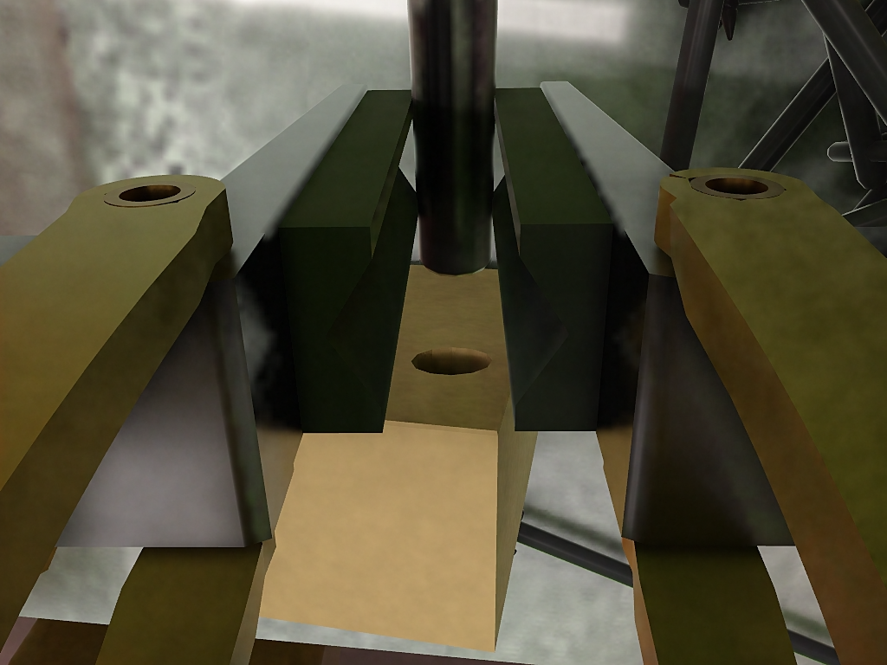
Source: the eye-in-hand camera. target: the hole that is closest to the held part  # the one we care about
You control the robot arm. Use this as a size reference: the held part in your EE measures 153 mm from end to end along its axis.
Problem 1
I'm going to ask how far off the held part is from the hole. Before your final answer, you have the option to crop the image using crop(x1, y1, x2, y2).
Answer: crop(230, 30, 640, 440)
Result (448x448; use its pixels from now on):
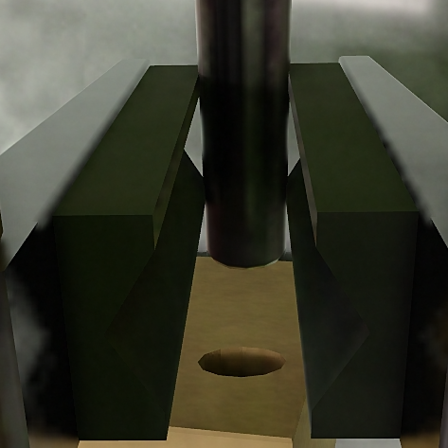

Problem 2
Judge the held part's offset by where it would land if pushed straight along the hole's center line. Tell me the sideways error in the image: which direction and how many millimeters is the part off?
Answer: Right, 0.9 mm

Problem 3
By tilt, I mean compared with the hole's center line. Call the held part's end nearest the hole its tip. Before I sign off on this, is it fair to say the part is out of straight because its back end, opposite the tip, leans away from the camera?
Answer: No

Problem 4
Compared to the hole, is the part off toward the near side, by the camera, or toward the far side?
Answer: Toward the far side, 1.7 mm.

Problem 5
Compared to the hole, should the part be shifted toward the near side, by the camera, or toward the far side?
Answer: Toward the near side, 1.7 mm.

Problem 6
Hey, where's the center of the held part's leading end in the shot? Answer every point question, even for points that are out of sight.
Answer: (246, 255)

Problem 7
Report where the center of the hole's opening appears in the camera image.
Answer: (241, 361)

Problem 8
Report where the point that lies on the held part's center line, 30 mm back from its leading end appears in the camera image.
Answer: (244, 74)

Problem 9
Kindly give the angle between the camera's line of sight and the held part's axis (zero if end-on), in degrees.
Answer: 56°

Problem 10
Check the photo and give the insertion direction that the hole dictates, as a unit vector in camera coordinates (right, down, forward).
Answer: [0.02, 0.91, 0.40]

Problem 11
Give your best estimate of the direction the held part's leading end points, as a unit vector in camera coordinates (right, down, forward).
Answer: [0.02, 0.78, 0.62]

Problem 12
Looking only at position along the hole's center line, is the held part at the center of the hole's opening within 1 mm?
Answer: No

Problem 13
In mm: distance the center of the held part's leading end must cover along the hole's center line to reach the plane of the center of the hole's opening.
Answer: 17.9 mm

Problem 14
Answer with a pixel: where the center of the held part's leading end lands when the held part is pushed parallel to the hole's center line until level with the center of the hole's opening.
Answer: (247, 356)

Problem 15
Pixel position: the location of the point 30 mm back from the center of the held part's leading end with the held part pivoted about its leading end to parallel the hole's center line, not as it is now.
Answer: (244, 60)

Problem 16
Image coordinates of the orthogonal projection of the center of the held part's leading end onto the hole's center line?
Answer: (240, 259)
